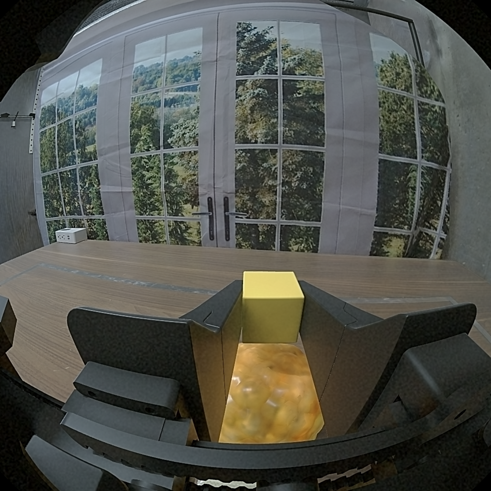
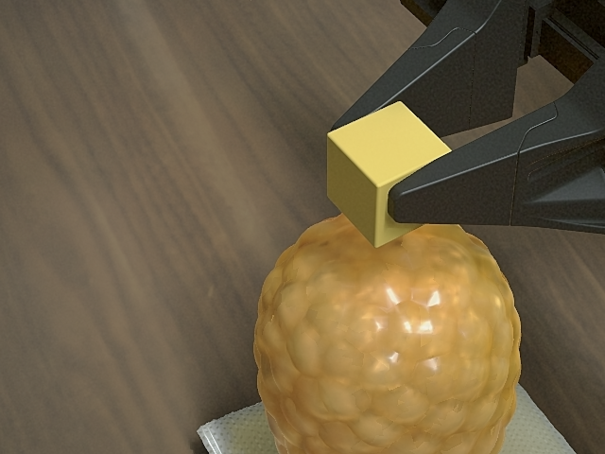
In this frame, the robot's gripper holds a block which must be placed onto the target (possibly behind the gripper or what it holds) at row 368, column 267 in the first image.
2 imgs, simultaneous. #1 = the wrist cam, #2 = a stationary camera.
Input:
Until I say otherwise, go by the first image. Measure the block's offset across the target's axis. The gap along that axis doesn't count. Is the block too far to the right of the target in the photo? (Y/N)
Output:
N
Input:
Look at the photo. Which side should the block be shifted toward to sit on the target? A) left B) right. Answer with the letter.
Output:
B
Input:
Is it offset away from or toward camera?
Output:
Away
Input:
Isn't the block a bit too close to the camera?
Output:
No
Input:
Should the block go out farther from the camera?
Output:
No
